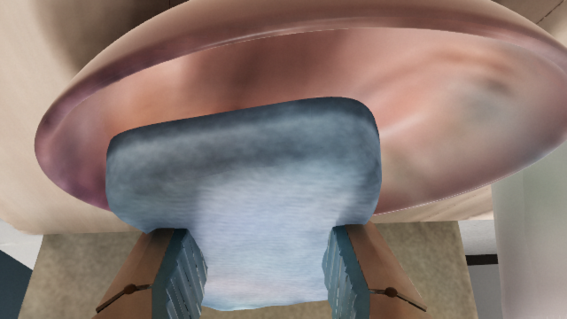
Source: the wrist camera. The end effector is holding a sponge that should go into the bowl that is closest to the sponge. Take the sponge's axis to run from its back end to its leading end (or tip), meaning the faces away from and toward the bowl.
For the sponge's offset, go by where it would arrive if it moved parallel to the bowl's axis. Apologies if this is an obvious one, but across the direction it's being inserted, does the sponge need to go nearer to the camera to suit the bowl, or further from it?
further

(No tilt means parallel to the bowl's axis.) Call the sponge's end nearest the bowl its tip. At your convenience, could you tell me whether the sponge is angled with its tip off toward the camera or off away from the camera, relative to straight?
Away

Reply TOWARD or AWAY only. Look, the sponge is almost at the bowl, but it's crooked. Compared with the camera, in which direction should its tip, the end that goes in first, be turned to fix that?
TOWARD

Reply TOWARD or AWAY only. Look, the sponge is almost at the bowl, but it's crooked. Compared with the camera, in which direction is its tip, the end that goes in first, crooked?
AWAY

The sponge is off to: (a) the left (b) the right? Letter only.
a

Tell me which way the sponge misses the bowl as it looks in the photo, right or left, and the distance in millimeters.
Left, 20.1 millimeters

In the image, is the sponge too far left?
Yes
